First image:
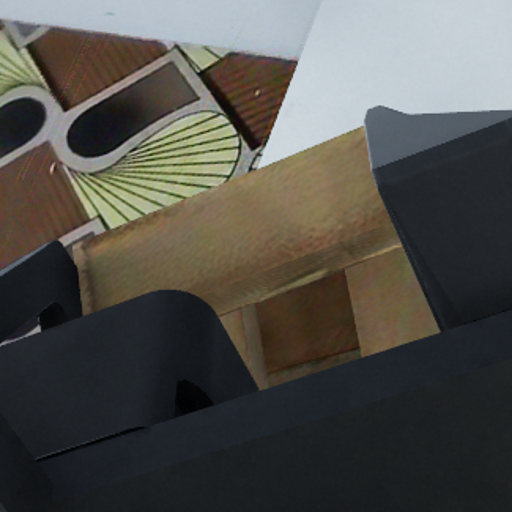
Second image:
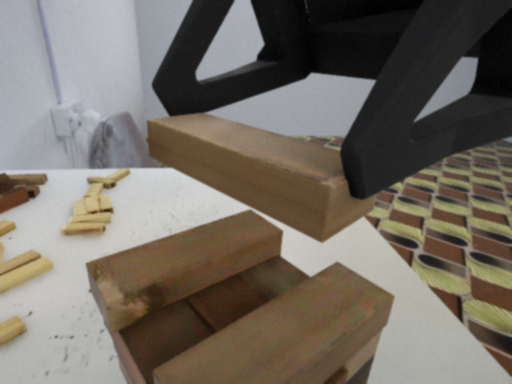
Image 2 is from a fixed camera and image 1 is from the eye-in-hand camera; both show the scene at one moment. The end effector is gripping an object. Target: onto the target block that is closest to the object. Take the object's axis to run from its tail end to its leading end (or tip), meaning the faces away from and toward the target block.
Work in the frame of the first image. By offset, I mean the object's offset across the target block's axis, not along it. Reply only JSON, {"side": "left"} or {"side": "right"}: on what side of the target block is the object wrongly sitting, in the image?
{"side": "right"}

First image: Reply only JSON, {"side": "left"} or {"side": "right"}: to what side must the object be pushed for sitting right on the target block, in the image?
{"side": "left"}

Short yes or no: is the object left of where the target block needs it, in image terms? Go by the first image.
No

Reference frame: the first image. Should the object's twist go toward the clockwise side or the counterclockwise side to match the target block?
clockwise

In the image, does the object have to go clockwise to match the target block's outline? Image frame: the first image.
Yes.

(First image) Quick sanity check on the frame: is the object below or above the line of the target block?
Below

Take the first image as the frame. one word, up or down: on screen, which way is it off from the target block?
down
